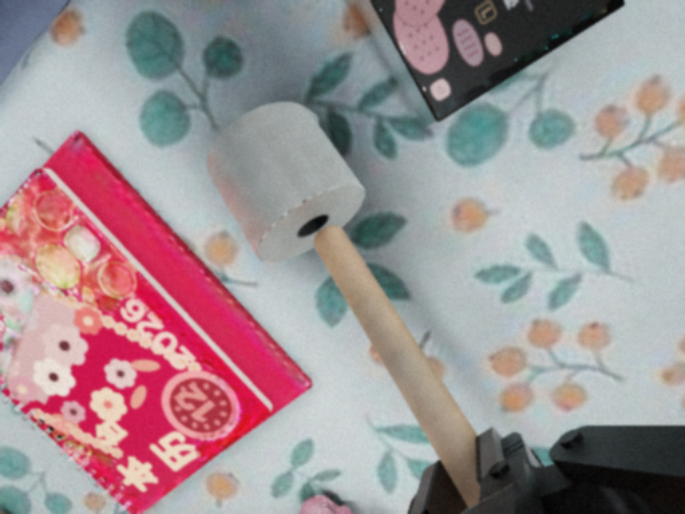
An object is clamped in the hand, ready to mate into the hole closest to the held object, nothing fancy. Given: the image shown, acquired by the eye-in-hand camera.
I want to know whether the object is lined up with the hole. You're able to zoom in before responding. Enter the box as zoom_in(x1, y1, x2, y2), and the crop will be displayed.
zoom_in(240, 160, 420, 340)
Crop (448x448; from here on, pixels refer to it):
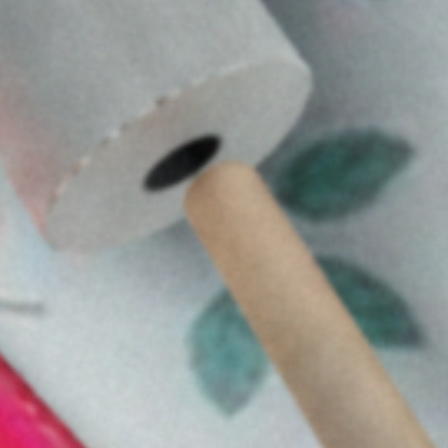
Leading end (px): (211, 178)
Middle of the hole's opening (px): (182, 163)
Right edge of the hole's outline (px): (219, 139)
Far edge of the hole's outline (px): (191, 175)
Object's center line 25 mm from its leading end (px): (275, 281)
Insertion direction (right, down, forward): [-0.53, -0.81, 0.25]
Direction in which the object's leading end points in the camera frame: [-0.47, -0.74, 0.48]
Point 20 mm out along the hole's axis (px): (237, 247)
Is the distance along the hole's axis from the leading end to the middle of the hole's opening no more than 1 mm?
No
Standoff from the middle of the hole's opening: 7.9 mm
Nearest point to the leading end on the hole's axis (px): (203, 196)
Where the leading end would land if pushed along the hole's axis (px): (189, 145)
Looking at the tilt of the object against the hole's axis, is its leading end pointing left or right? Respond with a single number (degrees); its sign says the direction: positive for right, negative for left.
1
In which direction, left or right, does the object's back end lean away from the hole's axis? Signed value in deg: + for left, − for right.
1
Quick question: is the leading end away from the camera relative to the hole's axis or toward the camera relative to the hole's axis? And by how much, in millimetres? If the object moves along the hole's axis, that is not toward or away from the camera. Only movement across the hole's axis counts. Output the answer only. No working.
6.4 mm toward
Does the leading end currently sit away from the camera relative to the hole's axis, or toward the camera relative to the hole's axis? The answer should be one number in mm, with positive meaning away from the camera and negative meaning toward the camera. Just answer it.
-6.4
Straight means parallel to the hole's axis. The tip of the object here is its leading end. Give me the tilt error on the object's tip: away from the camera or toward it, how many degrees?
Away from the camera, 14°
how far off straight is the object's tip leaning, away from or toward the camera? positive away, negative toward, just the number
+14°
